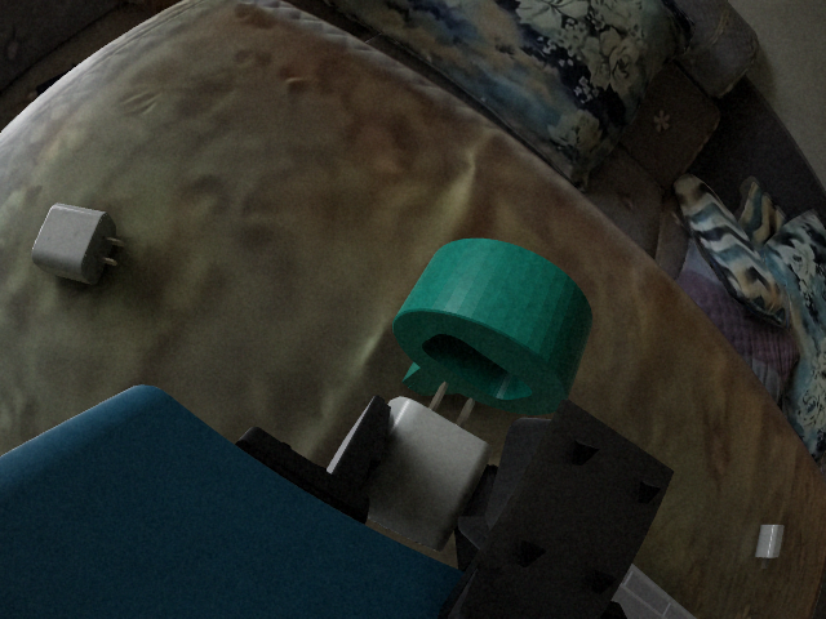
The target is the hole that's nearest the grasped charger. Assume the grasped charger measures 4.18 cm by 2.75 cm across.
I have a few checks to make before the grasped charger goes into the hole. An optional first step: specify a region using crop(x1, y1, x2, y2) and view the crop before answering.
crop(300, 260, 630, 590)
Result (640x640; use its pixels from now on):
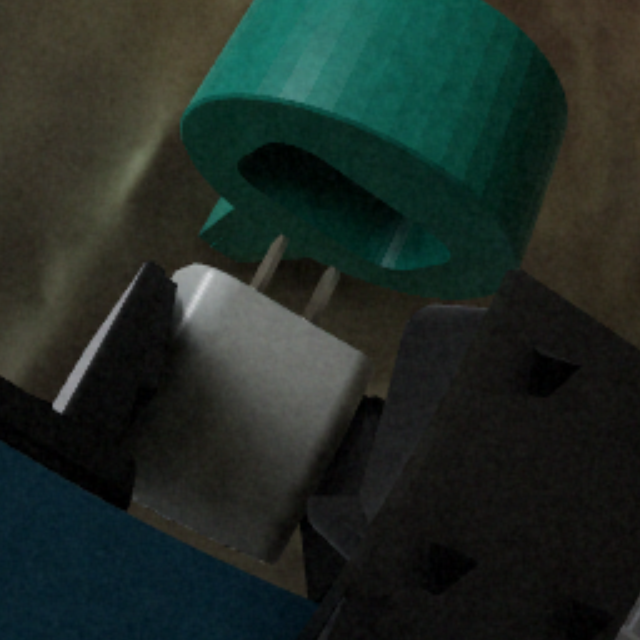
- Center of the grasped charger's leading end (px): (309, 252)
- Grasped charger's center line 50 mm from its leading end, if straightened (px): (190, 474)
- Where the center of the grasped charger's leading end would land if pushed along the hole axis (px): (335, 200)
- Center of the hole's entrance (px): (341, 212)
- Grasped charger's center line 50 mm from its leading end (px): (191, 474)

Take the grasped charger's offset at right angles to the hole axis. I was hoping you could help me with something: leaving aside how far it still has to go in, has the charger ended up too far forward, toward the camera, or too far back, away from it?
forward

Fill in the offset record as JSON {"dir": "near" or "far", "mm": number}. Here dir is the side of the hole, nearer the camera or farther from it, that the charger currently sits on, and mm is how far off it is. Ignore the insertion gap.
{"dir": "near", "mm": 5.0}

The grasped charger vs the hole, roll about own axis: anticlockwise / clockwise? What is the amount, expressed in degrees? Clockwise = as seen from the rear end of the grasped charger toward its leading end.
Anticlockwise, 2°
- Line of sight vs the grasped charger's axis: 72°
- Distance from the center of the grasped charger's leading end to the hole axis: 5.5 mm
